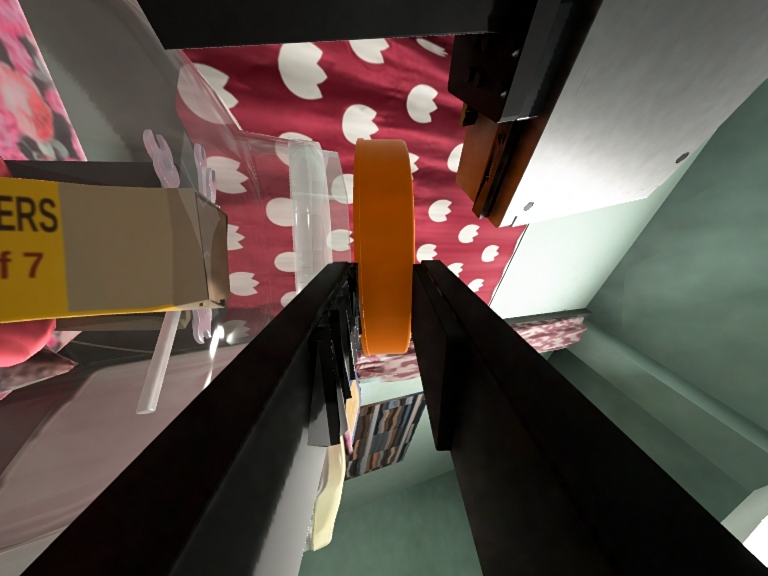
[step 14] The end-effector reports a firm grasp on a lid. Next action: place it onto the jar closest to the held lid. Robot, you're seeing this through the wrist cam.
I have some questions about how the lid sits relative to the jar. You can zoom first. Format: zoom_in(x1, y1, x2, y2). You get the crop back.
zoom_in(110, 0, 560, 450)
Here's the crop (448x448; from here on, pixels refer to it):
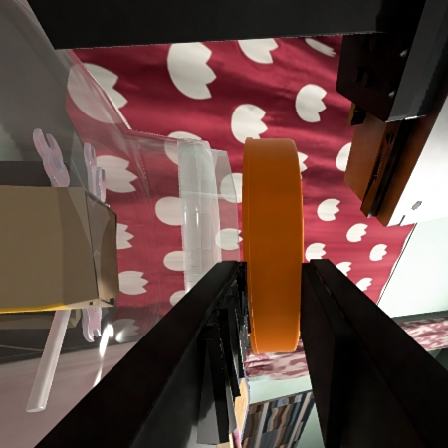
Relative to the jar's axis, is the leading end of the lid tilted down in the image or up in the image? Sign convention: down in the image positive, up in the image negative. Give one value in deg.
1.0
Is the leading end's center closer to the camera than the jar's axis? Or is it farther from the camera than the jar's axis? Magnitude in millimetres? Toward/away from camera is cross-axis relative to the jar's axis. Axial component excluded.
Unclear from this view: somewhere between 8.0 mm closer and 10.0 mm farther. I'd look again from closer, or from another side.
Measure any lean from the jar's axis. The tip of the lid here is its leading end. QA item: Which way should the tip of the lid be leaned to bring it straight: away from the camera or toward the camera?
The tip should be leaned 20.0° toward the camera.
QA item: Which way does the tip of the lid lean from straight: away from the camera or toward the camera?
The tip leans 20.0° away from the camera.
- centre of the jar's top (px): (220, 255)
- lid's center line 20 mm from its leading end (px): (288, 252)
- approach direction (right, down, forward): [-0.94, 0.05, -0.35]
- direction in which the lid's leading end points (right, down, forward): [-1.00, 0.02, -0.01]
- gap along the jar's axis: 19.6 mm
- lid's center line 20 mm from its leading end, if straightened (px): (285, 253)
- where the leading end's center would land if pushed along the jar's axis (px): (220, 253)
